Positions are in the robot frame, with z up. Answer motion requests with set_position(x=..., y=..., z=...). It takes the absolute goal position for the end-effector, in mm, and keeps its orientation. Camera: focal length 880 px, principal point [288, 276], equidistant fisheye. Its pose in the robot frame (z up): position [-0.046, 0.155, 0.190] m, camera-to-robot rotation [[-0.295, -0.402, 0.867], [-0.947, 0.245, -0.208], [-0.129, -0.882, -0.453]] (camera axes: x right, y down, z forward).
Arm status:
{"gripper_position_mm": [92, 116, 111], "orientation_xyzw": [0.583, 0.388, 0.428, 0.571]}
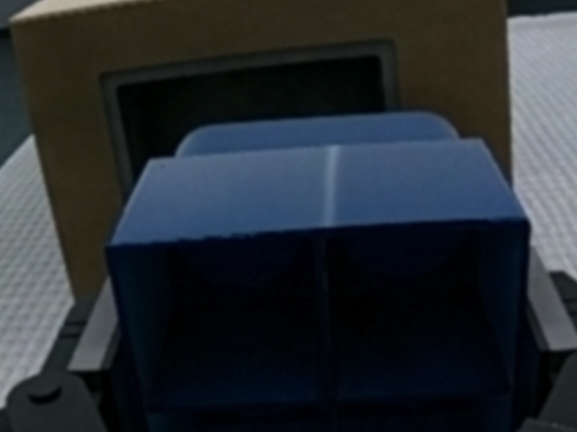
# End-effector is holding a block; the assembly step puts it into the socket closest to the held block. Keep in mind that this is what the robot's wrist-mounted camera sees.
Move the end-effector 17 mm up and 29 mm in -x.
set_position(x=63, y=116, z=128)
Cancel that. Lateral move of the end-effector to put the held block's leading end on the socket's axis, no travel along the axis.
set_position(x=97, y=130, z=114)
